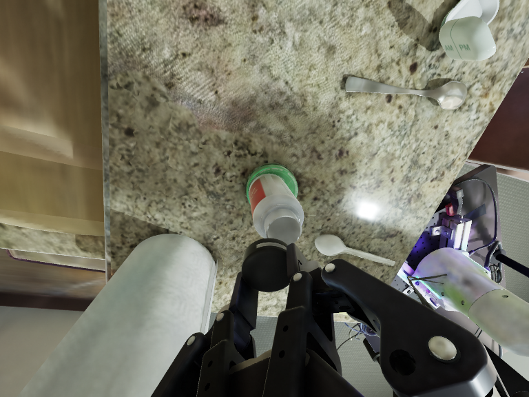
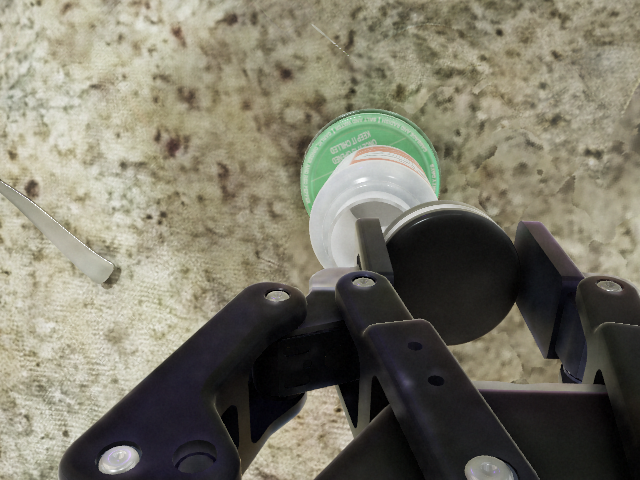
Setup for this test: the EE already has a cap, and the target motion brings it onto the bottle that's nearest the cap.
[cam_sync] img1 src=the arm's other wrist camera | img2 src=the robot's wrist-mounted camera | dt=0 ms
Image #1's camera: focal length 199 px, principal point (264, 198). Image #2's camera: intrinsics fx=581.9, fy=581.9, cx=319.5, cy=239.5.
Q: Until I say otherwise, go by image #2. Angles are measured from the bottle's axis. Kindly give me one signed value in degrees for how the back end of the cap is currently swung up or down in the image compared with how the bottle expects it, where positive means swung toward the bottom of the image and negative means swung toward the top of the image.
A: +3.1°

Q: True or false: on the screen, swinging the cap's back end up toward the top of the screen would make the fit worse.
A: False

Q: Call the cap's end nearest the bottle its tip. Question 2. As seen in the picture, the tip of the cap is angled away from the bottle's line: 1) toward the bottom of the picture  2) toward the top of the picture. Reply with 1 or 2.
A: 2

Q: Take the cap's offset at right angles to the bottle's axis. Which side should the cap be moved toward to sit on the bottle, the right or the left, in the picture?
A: left

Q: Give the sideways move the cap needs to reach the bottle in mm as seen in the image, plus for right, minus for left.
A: -19.9 mm

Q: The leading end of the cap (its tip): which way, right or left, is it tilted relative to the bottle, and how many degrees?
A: Left, 4.5°

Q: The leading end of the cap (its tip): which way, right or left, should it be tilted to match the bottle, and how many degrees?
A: Right, 4.5°
